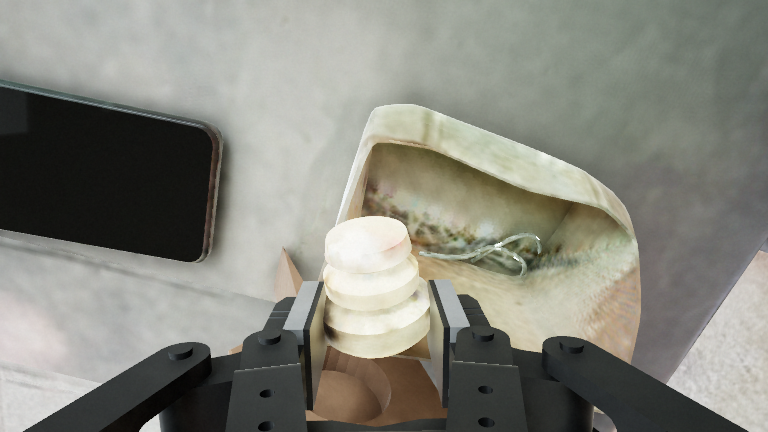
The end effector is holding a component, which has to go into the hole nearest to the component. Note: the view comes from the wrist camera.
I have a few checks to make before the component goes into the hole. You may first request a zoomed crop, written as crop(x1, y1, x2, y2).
crop(210, 152, 490, 432)
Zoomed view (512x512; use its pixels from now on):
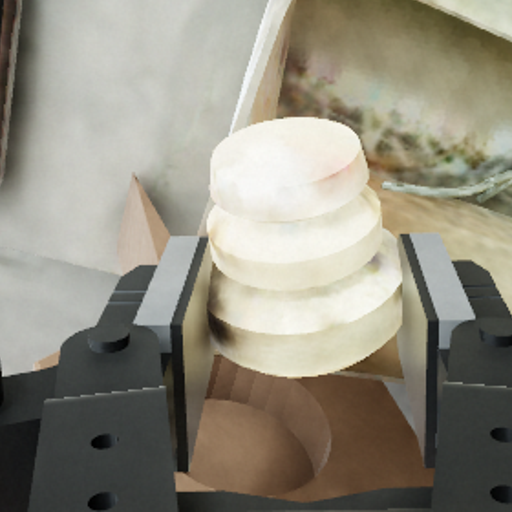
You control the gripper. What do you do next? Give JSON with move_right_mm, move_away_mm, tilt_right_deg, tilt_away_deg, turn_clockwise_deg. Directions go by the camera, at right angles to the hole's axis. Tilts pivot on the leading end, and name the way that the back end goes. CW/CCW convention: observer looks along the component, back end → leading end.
{"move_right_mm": -6.6, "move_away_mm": 20.7, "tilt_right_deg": 20, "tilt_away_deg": 4, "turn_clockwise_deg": 0}
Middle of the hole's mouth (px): (241, 420)
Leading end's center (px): (307, 323)
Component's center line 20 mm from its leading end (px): (295, 227)
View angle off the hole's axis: 47°
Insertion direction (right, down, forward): [-0.26, 0.87, 0.41]
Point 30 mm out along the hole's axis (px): (275, 311)
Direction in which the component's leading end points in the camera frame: [0.10, 0.90, 0.42]
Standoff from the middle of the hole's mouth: 44.8 mm
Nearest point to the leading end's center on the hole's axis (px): (293, 252)
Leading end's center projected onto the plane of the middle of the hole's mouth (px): (248, 502)
